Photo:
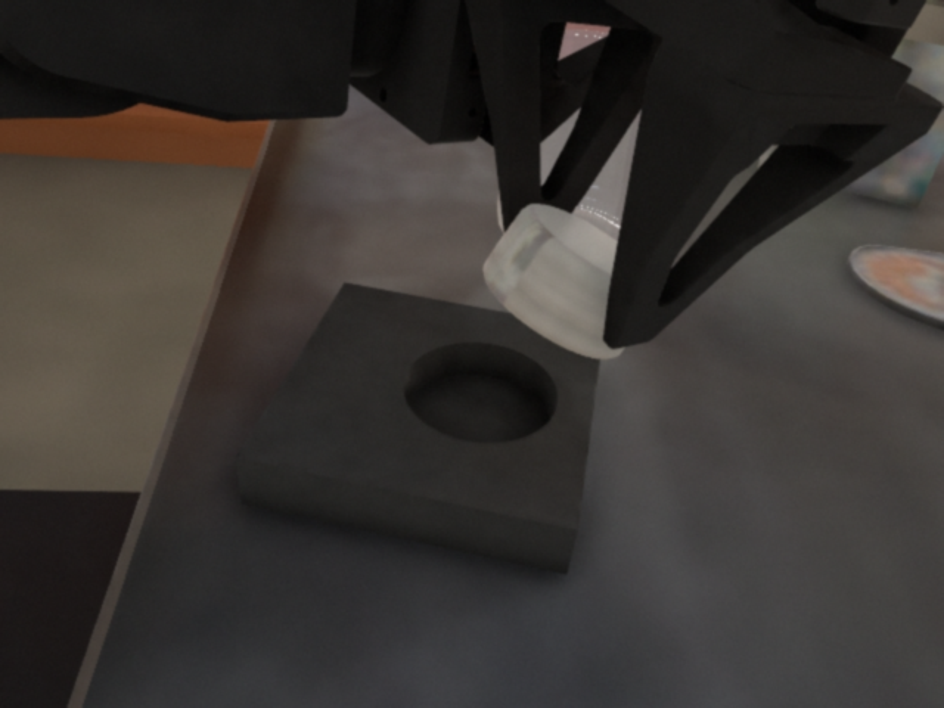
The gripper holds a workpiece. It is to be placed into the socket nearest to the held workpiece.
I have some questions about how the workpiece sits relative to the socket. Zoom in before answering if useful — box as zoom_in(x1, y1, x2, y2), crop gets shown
zoom_in(300, 110, 740, 550)
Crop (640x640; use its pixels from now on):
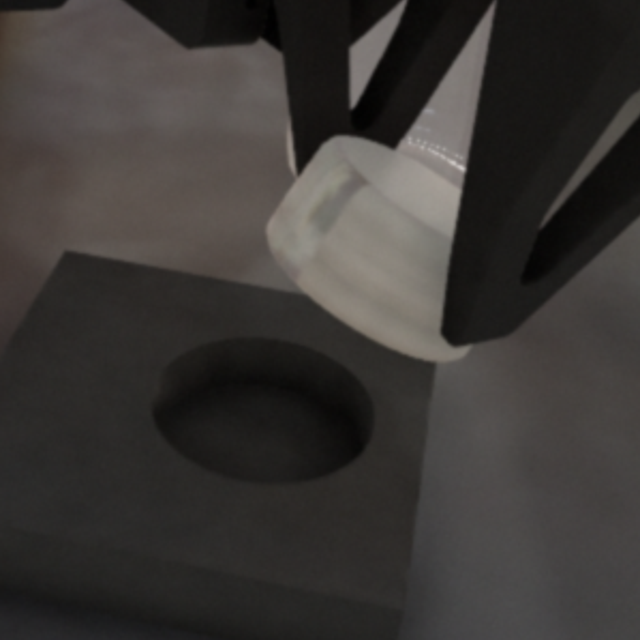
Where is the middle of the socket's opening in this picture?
(263, 405)
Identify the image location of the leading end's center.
(365, 290)
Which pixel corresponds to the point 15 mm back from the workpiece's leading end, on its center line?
(410, 221)
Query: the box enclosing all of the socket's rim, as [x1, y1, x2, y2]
[150, 337, 374, 483]
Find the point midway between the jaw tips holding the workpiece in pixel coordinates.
(397, 262)
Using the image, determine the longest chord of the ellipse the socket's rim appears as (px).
225
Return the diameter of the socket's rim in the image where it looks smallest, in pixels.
144
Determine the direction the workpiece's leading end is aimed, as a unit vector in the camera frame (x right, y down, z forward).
[-0.49, 0.77, 0.41]
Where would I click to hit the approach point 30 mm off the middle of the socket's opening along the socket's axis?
(279, 273)
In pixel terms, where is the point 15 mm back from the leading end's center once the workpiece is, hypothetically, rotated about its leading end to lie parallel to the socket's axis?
(377, 217)
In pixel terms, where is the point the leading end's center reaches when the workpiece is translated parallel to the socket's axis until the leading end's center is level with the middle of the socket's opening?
(344, 410)
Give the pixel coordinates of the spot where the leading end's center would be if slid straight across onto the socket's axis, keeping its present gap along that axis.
(278, 284)
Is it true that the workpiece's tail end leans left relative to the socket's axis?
No
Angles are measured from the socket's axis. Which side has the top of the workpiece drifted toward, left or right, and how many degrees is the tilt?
Right, 22.9°
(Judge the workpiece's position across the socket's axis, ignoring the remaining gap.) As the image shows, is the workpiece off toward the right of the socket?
Yes
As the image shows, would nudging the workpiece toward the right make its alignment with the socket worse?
Yes
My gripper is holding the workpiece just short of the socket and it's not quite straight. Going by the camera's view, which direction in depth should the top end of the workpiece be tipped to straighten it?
Toward the camera
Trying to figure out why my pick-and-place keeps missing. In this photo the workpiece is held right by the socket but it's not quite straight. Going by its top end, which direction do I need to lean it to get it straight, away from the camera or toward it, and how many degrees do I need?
Toward the camera, 12.2°
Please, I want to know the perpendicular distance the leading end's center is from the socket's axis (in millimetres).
15.5
